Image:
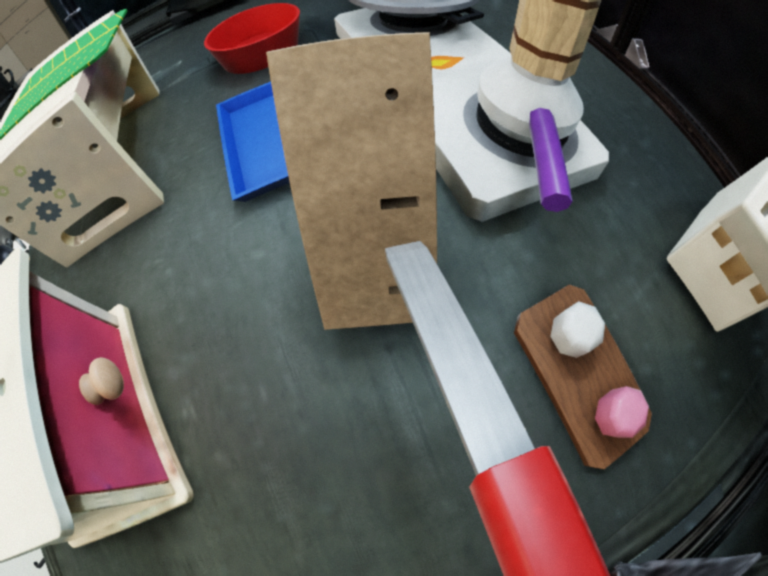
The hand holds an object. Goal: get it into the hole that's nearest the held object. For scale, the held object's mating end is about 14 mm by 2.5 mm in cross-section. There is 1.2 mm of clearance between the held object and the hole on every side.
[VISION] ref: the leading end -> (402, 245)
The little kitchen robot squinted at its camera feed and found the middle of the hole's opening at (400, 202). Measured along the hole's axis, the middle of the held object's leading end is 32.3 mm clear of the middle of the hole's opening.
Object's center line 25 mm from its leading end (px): (427, 295)
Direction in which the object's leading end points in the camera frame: [-0.25, -0.67, 0.70]
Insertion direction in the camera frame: [-0.03, -0.60, 0.80]
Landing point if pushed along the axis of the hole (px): (396, 207)
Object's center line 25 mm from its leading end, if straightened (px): (409, 289)
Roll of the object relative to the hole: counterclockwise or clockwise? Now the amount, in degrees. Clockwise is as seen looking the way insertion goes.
0°
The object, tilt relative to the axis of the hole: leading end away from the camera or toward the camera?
Toward
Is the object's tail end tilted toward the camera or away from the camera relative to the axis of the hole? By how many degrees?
9° away
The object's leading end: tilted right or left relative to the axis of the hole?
Left
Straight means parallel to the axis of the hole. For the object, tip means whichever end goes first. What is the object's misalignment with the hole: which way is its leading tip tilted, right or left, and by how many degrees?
Left, 11 degrees
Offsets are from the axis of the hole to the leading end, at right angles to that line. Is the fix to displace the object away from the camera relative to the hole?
No
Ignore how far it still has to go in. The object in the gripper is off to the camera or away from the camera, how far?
Away from the camera, 2 mm.
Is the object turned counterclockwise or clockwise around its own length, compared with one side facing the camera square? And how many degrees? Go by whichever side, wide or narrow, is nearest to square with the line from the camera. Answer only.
19° clockwise
